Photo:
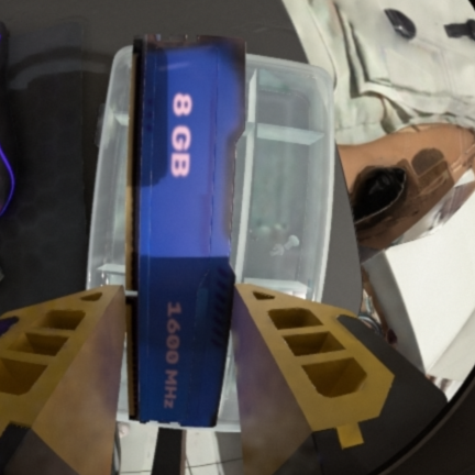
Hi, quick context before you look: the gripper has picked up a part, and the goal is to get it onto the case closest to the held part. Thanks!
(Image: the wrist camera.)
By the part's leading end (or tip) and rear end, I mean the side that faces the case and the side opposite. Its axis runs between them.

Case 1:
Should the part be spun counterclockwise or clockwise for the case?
Clockwise

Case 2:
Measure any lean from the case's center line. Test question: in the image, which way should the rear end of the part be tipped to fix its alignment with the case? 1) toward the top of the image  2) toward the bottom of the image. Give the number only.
1

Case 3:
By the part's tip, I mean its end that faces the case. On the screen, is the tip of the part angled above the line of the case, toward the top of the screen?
Yes

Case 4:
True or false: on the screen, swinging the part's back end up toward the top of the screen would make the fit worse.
False

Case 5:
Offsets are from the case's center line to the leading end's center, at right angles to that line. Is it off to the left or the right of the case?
left
